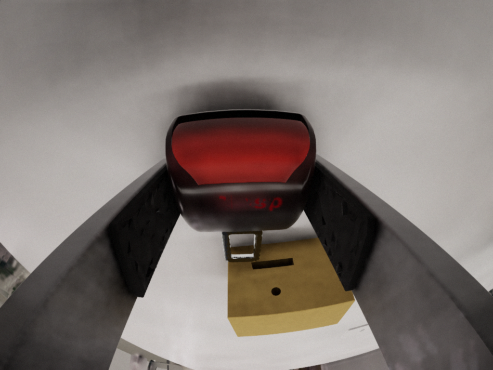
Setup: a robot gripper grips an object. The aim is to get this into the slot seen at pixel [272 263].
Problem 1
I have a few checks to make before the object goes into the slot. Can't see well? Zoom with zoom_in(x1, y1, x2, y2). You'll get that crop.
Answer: zoom_in(160, 120, 370, 330)
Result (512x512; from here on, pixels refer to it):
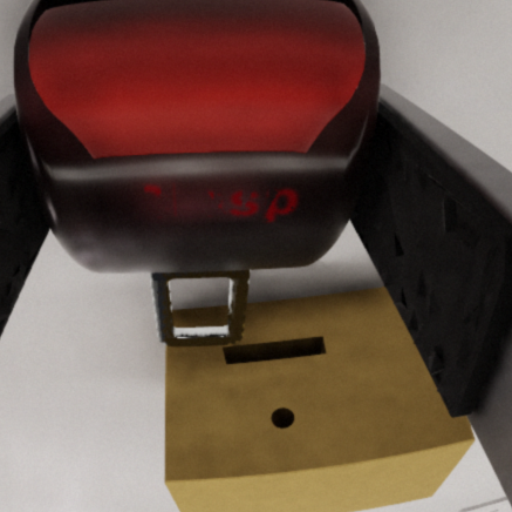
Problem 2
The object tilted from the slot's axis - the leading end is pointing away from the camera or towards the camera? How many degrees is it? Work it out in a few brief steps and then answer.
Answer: Leading end at [200, 342]
50 mm back along its center line: [198, 198]
If it were straight, that would be at [171, 188]
The difference has a component of 12.2 px towards the camera
At about 3.71 px/mm, that's 12.2 / 3.71 = 3.3 mm
Its rear end leans asin(3.3 / 50) = 4° that way, so its leading end points away from the camera
Answer: 4° away
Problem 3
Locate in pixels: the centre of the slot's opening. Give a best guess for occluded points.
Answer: [274, 350]
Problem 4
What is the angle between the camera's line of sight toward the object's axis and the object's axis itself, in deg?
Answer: 30
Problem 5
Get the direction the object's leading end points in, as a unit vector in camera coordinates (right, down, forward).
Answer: [-0.01, 0.75, 0.66]
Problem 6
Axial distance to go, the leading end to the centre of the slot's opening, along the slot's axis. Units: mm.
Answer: 10.7 mm
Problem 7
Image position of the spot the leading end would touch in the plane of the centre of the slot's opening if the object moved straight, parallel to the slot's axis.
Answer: [205, 364]
